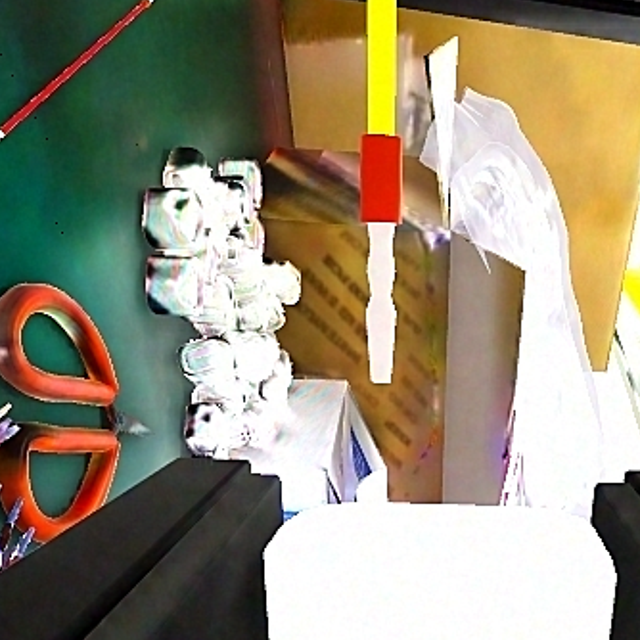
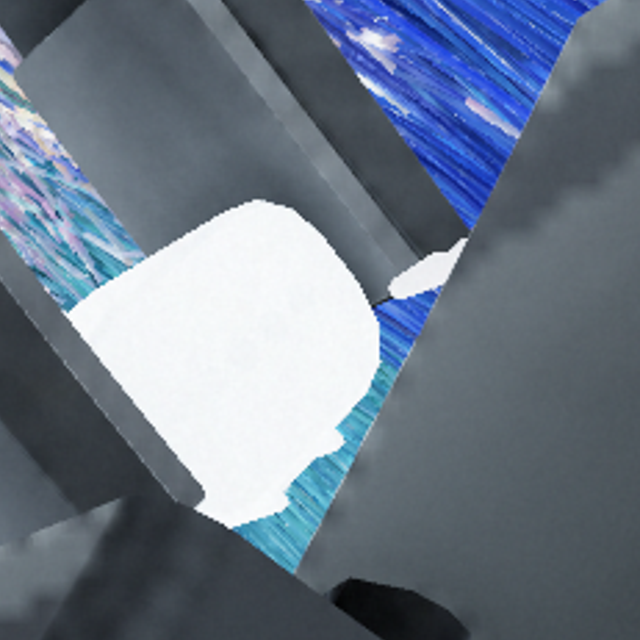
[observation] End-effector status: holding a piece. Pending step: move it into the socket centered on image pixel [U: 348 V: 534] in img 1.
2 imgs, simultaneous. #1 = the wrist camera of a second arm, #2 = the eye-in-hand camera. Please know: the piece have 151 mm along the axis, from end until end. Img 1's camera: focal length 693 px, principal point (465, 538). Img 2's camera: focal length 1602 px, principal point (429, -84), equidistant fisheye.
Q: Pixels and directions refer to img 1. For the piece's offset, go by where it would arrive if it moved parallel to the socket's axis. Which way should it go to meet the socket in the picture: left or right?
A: Left
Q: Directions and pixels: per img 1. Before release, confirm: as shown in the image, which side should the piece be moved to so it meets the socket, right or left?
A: Left
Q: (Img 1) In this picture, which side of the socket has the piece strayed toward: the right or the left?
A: It has strayed toward the right.
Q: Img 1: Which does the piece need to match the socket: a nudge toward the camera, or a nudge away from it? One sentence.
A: It needs a nudge toward the camera.
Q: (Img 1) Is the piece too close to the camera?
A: No.
